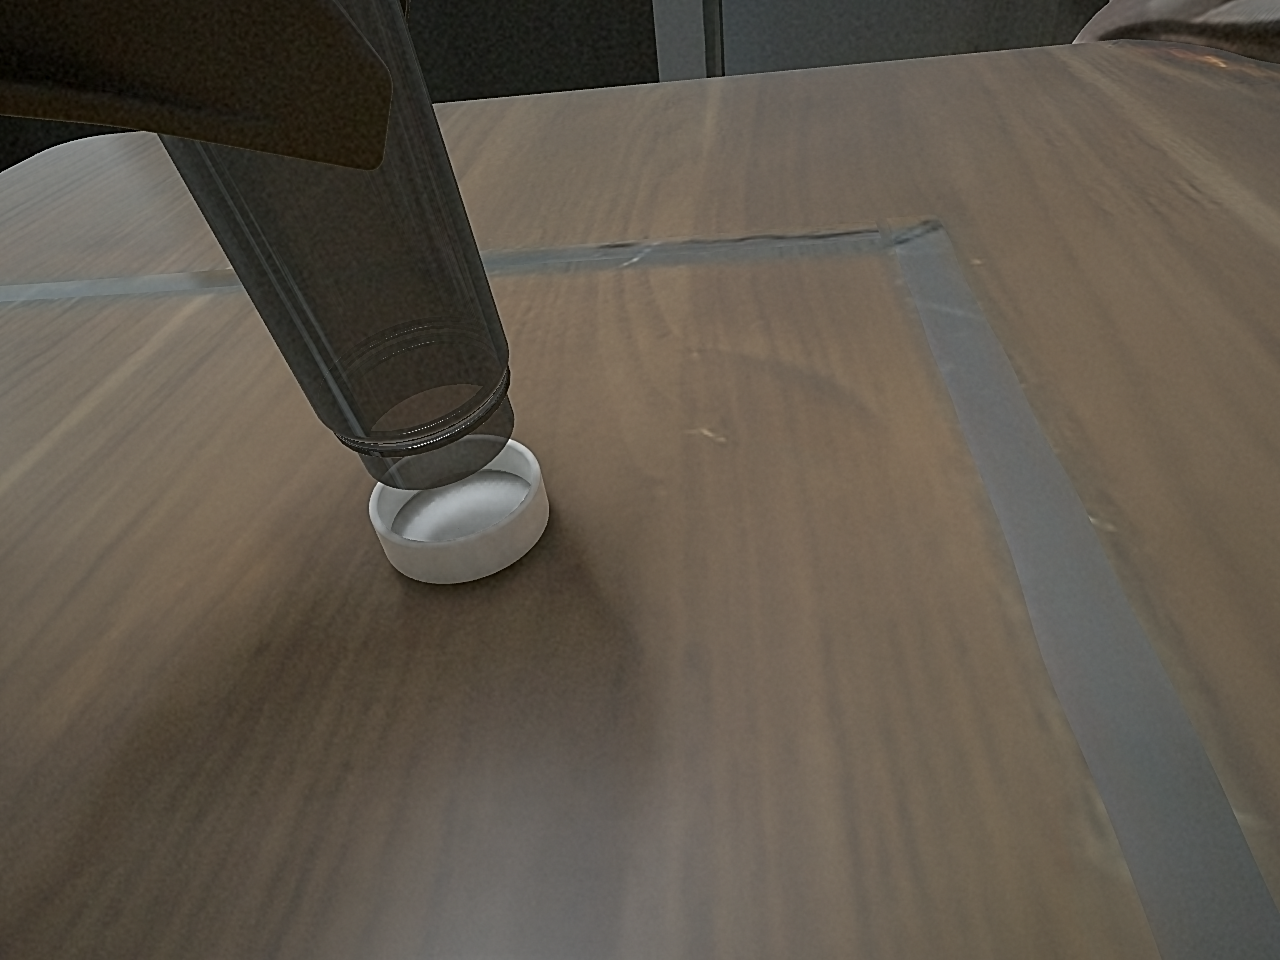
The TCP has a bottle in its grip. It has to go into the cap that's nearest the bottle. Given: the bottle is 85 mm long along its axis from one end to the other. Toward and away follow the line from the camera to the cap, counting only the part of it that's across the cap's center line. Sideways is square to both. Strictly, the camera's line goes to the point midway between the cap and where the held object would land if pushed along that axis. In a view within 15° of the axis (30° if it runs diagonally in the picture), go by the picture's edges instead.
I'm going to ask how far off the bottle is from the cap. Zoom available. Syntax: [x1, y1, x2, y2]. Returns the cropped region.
[150, 30, 780, 660]
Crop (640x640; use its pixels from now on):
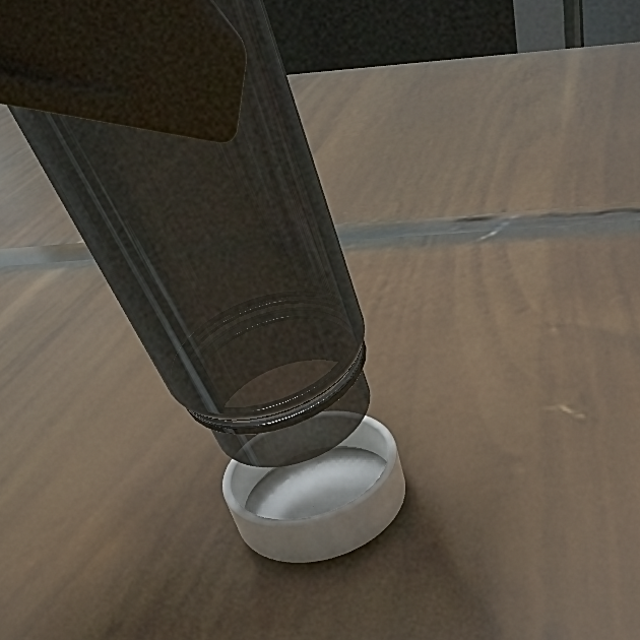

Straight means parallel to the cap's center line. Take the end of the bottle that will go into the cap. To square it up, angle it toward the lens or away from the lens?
Toward the lens

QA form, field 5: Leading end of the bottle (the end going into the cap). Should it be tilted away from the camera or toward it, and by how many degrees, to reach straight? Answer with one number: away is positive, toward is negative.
-5°

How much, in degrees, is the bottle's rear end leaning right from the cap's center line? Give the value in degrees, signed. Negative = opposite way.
-4

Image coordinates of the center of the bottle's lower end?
(293, 410)

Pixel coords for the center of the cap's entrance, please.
(309, 462)

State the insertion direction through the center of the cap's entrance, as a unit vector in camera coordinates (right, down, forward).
[0.11, 0.76, 0.64]

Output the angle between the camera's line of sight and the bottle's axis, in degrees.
52

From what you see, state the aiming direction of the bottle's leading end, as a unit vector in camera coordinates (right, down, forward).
[0.14, 0.69, 0.71]

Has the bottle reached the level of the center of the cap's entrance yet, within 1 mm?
no

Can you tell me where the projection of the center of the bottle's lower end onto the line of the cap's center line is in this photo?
(291, 410)

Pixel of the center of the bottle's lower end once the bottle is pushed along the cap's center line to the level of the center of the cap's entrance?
(310, 462)
